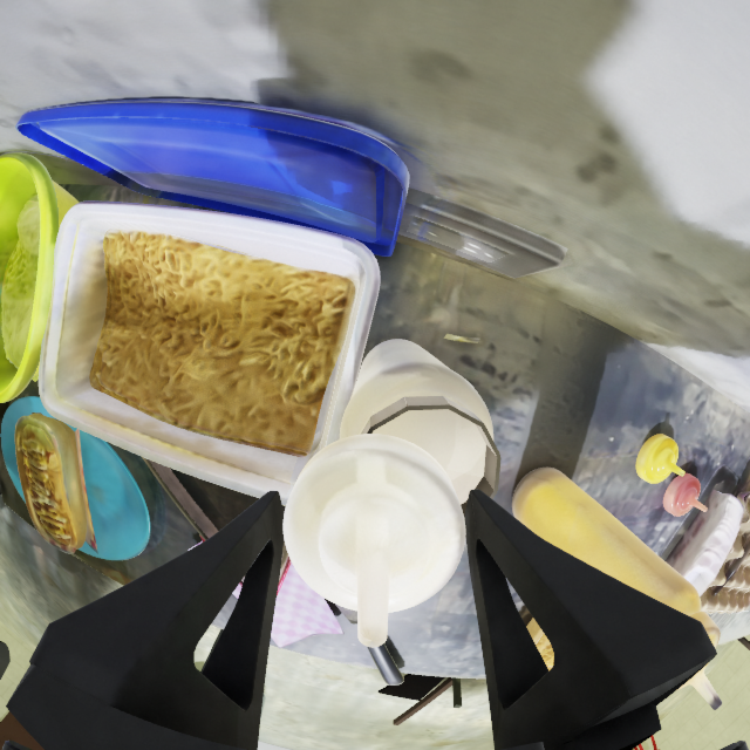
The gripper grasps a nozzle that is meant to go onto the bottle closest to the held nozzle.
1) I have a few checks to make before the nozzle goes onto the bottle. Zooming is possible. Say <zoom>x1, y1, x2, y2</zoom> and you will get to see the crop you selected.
<zoom>170, 330, 590, 750</zoom>
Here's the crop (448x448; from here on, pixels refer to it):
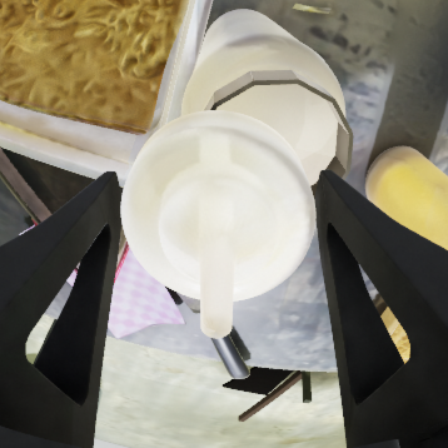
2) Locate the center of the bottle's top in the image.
x=274, y=158
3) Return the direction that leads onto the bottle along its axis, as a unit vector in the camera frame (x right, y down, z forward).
[0.01, -0.15, 0.99]
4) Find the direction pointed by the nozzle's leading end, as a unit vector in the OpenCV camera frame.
[0.01, -0.10, 0.99]
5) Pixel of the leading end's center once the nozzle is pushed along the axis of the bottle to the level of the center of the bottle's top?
x=218, y=191
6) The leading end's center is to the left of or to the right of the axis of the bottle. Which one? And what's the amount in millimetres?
Left, 18 mm
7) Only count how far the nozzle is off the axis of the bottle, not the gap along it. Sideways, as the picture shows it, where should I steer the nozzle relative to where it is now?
Further right
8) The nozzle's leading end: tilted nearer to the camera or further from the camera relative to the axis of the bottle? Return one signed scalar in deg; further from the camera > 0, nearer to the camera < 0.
3
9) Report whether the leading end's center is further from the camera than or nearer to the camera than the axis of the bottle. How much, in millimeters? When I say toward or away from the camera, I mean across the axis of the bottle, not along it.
Further, 9 mm
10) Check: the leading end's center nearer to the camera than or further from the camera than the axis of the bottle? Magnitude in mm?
Further, 9 mm
